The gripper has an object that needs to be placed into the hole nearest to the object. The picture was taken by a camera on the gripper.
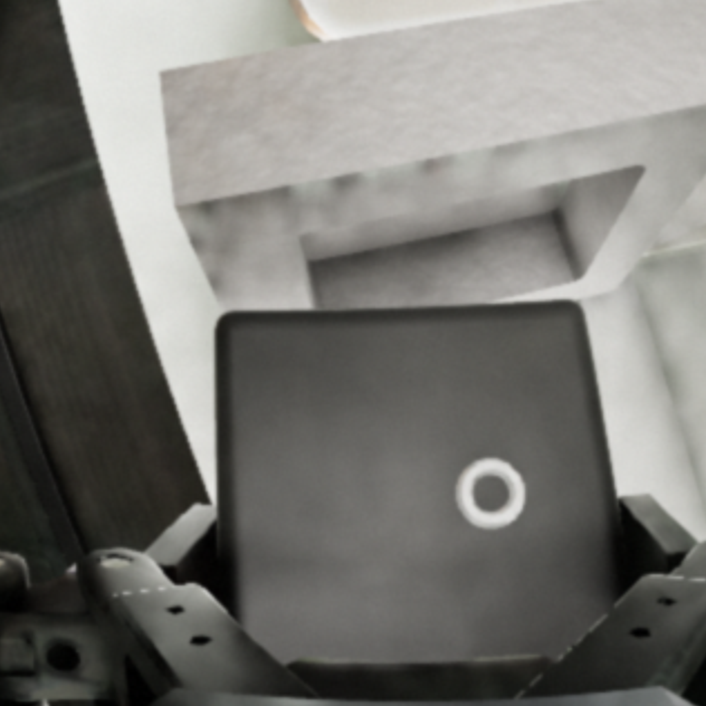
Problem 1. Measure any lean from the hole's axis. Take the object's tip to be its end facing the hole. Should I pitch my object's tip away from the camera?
No.

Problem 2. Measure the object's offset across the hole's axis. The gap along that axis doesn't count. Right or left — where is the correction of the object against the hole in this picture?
Right

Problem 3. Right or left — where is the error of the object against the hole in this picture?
Left

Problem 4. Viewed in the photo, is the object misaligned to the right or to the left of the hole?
Left

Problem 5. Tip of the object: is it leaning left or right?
Right.
